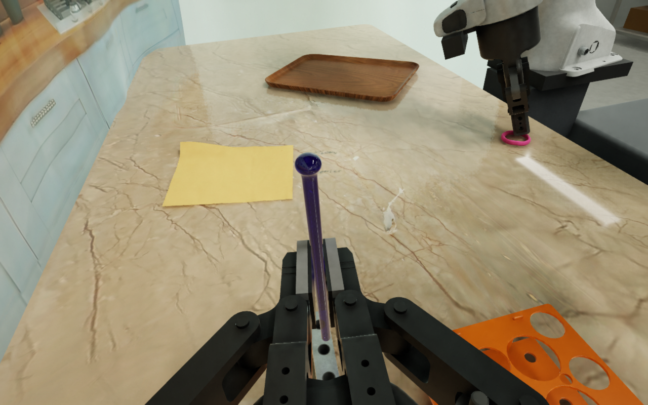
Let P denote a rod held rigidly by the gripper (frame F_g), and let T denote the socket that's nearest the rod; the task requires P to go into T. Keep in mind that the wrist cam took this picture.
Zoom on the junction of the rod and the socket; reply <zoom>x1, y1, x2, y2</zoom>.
<zoom>270, 290, 370, 390</zoom>
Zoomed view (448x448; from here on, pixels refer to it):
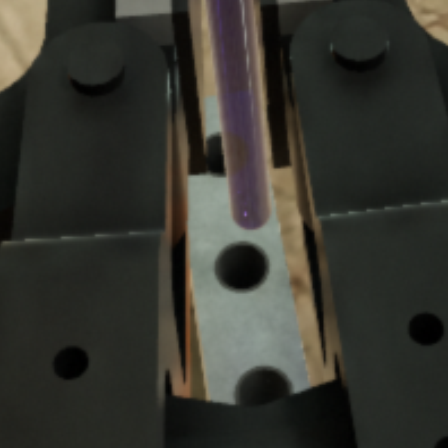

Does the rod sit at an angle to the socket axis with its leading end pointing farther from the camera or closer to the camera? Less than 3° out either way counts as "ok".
Farther

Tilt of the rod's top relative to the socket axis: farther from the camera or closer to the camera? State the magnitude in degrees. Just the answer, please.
Closer, 10°

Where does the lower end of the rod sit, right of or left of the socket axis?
Right

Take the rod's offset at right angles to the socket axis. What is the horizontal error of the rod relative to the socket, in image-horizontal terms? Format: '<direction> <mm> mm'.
right 2.2 mm

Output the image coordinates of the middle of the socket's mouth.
(242, 266)

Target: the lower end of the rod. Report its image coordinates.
(251, 216)

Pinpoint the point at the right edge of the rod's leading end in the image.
(269, 214)

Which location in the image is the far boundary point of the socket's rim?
(240, 244)

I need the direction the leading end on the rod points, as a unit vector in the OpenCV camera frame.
[0.05, 0.68, 0.73]

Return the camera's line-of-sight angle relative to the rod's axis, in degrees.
23°

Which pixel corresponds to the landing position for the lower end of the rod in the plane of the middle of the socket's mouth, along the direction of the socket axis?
(255, 264)

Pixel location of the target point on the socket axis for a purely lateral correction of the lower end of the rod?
(237, 218)

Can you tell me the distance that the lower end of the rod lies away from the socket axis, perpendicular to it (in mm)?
2.2 mm
